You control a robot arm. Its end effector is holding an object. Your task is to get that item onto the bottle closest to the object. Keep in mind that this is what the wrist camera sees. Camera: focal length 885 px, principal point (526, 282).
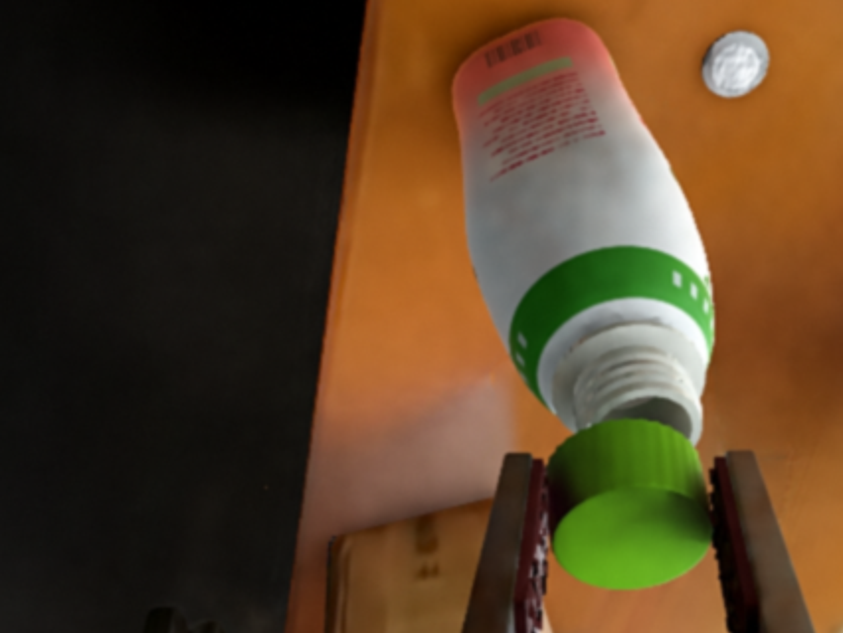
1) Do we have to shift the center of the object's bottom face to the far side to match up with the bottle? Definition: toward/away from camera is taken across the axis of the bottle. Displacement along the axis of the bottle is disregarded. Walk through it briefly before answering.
Leading end at (621, 475), bottle at (643, 434)
Gap along the axis ≈ 8.2 mm
Pushed straight on, it lands at (614, 446)
Its miss has a component of 3.8 px to the far side
Scale that way ≈ 3.44 px/mm
Offset = 3.8 / 3.44 = 1.1 mm
Final answer: No
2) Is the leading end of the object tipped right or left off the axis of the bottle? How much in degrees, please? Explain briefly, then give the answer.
Leading end at (621, 475)
10 mm back along its center line: (628, 515)
If it were straight, that would be at (632, 513)
The difference has a component of 4.0 px left
At about 5.25 px/mm, that's 4.0 / 5.25 = 0.8 mm
Its back end leans asin(0.8 / 10) = 5° that way, so its leading end points right
Final answer: 5° right
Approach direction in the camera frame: [-0.11, -0.55, 0.83]
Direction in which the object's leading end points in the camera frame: [-0.04, -0.58, 0.81]
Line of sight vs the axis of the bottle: 46°
